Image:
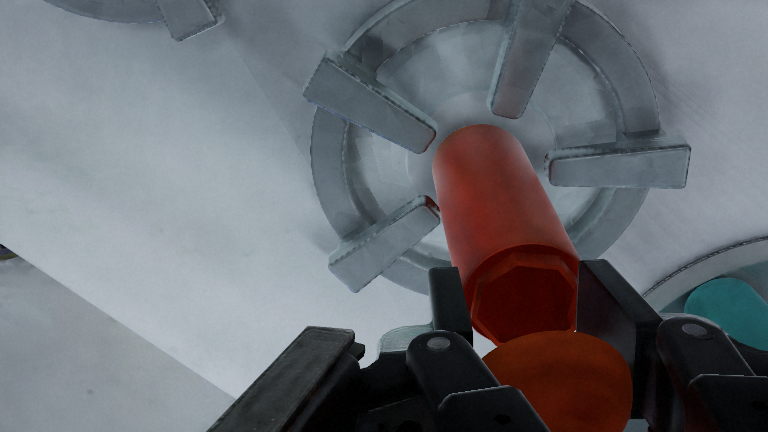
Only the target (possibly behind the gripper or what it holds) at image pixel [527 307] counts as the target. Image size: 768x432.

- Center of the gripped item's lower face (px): [545, 391]
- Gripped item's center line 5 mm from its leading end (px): [550, 410]
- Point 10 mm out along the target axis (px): [533, 332]
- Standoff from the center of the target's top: 34.6 mm
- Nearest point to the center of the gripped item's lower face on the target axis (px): [551, 406]
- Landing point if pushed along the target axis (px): [522, 294]
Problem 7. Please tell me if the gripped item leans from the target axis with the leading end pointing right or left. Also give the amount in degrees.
Left, 2 deg
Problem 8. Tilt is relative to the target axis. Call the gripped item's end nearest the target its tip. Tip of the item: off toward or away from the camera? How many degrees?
Toward, 4°
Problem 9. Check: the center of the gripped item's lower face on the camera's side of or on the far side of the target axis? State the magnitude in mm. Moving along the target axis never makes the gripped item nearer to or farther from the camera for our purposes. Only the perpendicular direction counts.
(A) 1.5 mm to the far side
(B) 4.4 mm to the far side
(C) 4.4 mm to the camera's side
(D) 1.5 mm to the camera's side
C
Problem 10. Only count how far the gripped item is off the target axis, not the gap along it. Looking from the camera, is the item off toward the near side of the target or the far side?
Near side
